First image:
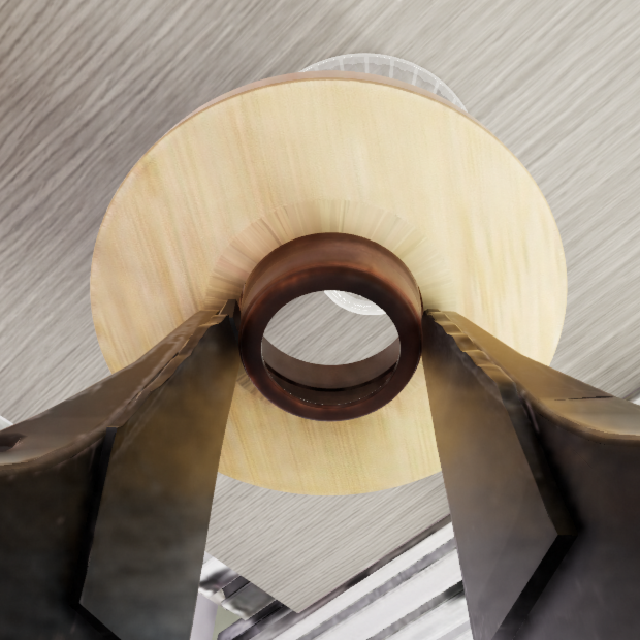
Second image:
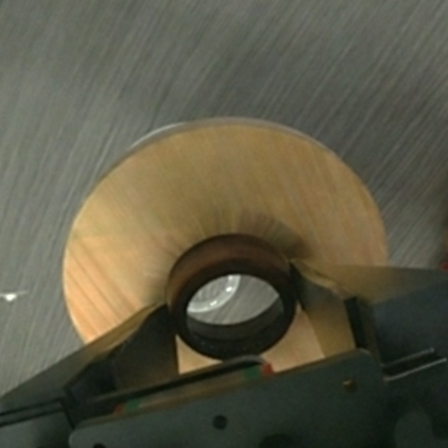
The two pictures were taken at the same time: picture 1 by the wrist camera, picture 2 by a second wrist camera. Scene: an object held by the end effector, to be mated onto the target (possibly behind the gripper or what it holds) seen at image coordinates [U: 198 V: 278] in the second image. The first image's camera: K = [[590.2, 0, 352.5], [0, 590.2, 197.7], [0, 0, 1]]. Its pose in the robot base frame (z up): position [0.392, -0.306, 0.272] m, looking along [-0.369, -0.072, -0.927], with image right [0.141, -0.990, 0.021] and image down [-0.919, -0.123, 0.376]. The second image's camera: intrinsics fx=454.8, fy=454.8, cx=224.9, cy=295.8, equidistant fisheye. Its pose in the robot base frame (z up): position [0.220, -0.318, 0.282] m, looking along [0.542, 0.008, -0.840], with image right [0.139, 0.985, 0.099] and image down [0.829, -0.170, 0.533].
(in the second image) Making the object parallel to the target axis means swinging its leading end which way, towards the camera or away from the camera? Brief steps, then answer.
Leading end at (226, 274)
20 mm back along its center line: (232, 304)
If it were straight, that would be at (232, 303)
The difference has a component of 1.3 px away from the camera
At about 2.41 px/mm, that's 1.3 / 2.41 = 0.5 mm
Its rear end leans asin(0.5 / 20) = 1° that way, so its leading end points towards the camera
So: Away
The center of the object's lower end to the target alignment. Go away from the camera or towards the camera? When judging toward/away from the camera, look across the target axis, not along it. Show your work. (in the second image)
The second image: leading end at (226, 274), target at (198, 278)
The first image: leading end at (331, 292), target at (373, 266)
Let g be the gap along the axis, d the offset away from the second image's camera, and s the offset to the right in the second image
s ≈ 11.2 mm
In the second image it looks -0.5 mm out along the axis: 0.5 g + 0.86 d - 0.05 s = -0.5
In the first image it looks 5.8 mm out along the axis: 0.48 g - 0.84 d - 0.24 s = 5.8
Solving: g = 8.8 mm, d = -5.1 mm
So: Away
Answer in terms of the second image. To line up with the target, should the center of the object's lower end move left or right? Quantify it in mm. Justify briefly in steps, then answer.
Leading end at (226, 274), target at (198, 278)
Gap along the axis ≈ 8.7 mm
Pushed straight on, it lands at (224, 263)
Its miss has a component of 28.0 px right
Scale that way ≈ 2.49 px/mm
Offset = 28.0 / 2.49 = 11.2 mm
So: Left, 11.2 mm
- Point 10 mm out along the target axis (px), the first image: (375, 284)
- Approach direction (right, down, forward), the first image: [-0.02, -0.38, 0.93]
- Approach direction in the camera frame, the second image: [-0.10, -0.53, 0.84]
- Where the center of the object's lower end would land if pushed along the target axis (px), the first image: (332, 276)
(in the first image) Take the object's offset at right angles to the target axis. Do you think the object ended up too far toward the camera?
No
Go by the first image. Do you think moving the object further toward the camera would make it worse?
No
